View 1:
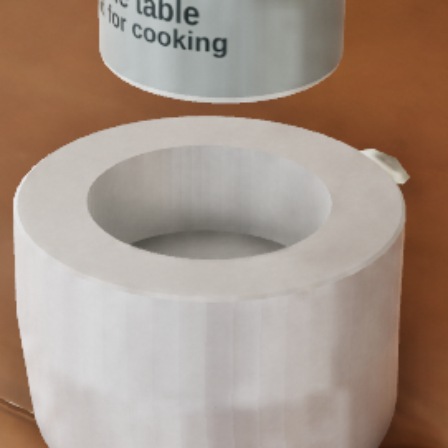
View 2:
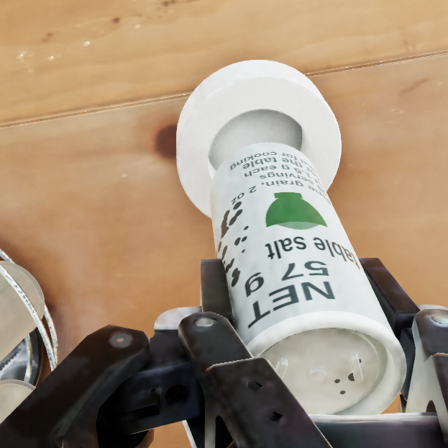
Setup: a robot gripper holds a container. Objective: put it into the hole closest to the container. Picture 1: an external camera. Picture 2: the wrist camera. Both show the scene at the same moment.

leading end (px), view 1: (220, 54)
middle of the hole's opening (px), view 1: (208, 199)
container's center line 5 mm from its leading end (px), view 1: (221, 27)
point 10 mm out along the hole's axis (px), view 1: (209, 148)
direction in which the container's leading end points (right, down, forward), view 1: [0.01, 0.88, 0.48]
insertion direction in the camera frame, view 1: [0.01, 0.88, 0.48]
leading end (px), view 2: (263, 192)
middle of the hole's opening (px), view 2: (259, 159)
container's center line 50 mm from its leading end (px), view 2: (285, 271)
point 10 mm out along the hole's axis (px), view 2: (262, 170)
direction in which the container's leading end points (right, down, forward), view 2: [-0.05, -0.60, 0.80]
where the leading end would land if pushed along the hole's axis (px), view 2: (254, 160)
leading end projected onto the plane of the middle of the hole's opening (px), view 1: (218, 202)
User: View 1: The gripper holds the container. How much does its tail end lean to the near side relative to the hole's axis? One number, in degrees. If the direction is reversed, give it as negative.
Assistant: 0
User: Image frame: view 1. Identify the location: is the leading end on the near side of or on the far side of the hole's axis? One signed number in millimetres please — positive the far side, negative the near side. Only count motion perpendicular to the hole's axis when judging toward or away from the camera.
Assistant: -1
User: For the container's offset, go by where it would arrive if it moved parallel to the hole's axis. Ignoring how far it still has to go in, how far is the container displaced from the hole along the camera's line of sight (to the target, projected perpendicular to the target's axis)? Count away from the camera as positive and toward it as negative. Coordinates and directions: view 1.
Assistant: -1 mm
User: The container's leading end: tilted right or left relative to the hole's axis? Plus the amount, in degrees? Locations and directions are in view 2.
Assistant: 0°
